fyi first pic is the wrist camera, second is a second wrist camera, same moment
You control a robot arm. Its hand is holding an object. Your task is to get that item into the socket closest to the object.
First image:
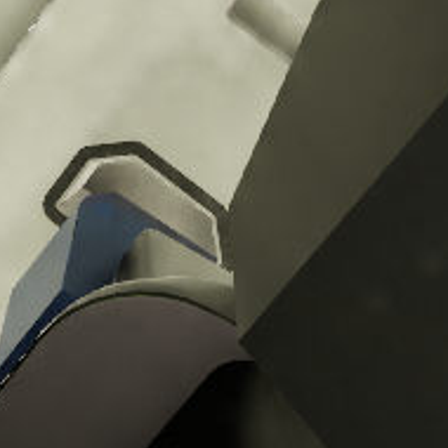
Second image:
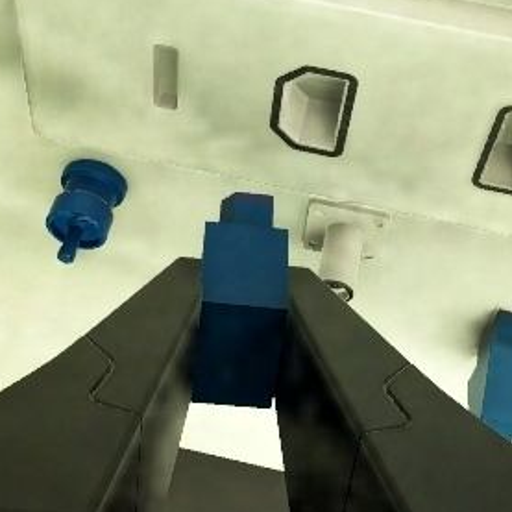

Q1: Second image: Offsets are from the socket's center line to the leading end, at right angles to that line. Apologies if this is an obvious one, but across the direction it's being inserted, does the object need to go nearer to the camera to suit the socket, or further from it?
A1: further
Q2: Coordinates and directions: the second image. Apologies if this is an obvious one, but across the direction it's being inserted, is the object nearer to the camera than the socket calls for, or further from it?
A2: nearer
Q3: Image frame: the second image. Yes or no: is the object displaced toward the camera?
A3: Yes
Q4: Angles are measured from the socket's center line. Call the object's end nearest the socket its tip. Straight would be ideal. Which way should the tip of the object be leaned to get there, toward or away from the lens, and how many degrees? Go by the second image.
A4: Toward the lens, 15°
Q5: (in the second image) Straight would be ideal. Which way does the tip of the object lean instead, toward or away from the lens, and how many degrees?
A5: Away from the lens, 15°
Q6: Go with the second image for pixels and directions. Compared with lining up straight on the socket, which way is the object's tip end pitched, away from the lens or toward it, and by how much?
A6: Away from the lens, 15°
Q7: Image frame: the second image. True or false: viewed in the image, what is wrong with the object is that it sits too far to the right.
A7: False
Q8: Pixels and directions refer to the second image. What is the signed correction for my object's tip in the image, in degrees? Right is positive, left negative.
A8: 8°
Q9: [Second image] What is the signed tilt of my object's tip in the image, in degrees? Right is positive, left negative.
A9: -8°
